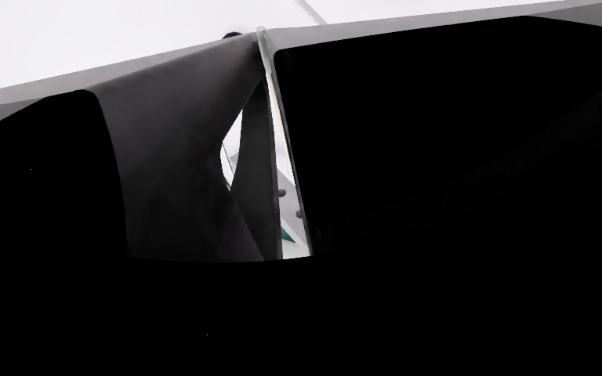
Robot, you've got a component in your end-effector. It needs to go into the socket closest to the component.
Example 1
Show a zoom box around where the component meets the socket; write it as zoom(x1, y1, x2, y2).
zoom(210, 100, 380, 270)
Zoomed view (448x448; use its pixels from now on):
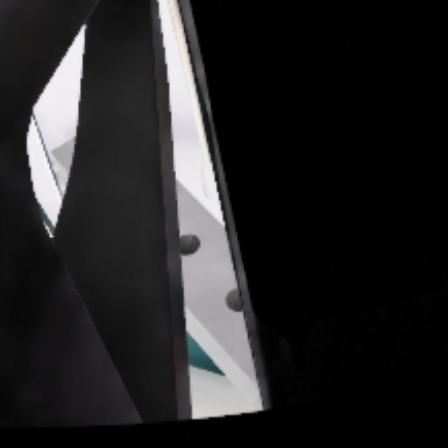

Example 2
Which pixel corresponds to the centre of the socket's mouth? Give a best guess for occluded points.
(239, 299)

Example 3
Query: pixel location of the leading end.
(218, 198)

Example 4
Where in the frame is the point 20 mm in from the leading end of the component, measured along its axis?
(203, 132)

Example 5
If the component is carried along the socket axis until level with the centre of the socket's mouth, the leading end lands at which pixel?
(241, 309)

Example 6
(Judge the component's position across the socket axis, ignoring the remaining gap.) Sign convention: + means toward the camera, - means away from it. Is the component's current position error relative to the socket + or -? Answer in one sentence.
The error is +.

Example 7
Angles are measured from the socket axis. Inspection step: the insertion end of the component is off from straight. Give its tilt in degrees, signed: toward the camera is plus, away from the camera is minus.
-7°

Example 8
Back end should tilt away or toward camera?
away

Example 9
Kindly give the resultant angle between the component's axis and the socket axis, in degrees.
7
